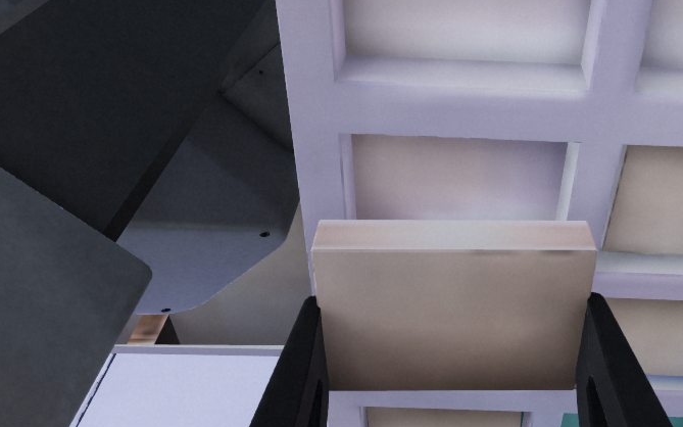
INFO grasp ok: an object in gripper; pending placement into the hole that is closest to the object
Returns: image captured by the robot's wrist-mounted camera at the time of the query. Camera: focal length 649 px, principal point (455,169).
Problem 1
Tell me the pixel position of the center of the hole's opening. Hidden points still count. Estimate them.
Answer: (457,207)
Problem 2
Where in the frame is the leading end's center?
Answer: (452,292)
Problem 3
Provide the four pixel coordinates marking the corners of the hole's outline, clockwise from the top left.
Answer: (339,133), (581,143), (558,271), (349,263)
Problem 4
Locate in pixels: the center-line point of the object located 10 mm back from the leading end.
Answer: (453,326)
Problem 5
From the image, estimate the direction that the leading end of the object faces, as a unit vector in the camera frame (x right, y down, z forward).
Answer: [-0.02, -0.51, 0.86]
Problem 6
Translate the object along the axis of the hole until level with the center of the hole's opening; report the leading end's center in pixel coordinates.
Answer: (455,199)
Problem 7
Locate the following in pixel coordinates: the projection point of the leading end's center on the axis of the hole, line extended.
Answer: (454,300)
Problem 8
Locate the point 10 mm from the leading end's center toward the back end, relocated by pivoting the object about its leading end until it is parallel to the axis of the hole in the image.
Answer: (451,329)
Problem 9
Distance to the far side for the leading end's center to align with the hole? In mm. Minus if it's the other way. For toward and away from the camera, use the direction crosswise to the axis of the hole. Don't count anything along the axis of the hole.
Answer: +2.4
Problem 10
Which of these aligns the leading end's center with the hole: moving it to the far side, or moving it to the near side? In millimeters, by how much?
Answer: 2.4 mm to the far side
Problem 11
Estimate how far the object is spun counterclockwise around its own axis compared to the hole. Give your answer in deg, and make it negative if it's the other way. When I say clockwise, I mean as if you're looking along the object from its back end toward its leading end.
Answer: +1.0
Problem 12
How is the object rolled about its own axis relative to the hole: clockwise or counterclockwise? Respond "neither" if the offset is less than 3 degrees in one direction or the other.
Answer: neither
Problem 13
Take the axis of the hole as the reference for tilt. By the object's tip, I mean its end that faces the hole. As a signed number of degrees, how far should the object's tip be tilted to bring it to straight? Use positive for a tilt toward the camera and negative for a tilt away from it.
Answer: +4.3°
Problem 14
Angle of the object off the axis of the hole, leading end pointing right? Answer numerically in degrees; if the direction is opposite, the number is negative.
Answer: -2.2
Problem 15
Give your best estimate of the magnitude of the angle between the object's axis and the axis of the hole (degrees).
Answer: 4.8
